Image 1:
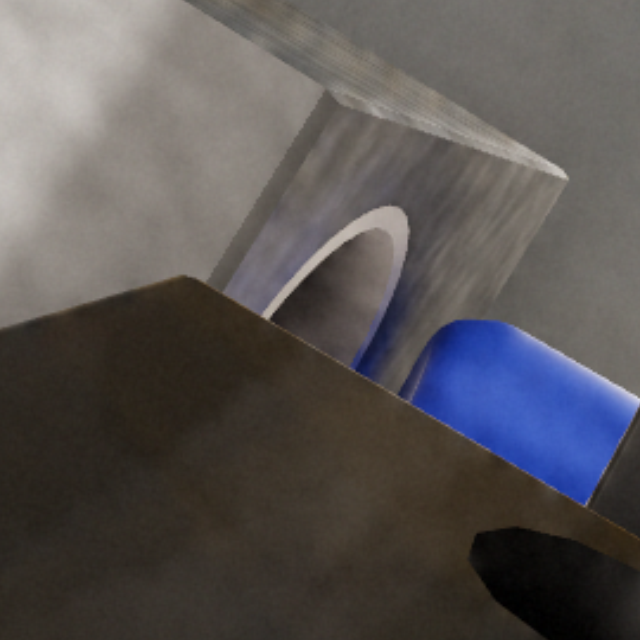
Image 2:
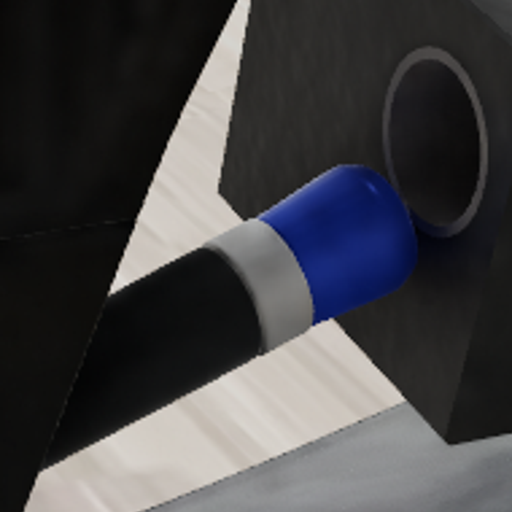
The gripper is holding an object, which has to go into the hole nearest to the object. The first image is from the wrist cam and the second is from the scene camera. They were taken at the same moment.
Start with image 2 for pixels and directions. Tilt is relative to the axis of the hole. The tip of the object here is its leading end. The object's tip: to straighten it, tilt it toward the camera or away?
Away, by 6.3°.
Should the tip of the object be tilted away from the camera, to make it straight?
Yes
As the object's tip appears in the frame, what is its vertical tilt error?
Tip tilted up
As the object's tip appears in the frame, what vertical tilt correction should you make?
Tip tilted down
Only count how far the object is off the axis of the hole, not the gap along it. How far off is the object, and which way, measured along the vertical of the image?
6 mm toward the bottom
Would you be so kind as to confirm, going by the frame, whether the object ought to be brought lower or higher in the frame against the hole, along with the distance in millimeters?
Higher, 6 mm
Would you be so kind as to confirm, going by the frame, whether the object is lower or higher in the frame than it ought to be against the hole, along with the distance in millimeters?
Lower, 6 mm
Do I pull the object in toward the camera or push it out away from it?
Pull it in toward the camera, 5 mm.
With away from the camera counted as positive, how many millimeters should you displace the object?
-5 mm
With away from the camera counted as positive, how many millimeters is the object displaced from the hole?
5 mm
